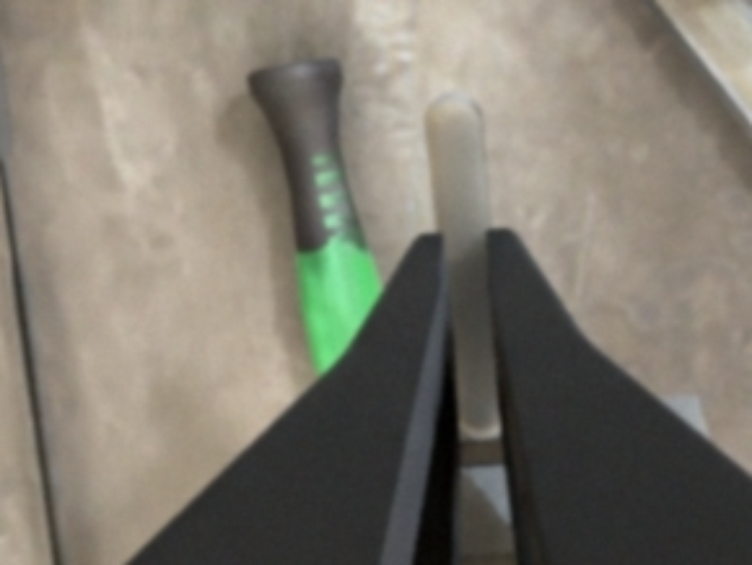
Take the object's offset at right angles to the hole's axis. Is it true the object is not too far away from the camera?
Yes
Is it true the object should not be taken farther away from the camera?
No
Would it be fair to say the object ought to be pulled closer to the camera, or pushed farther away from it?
pushed
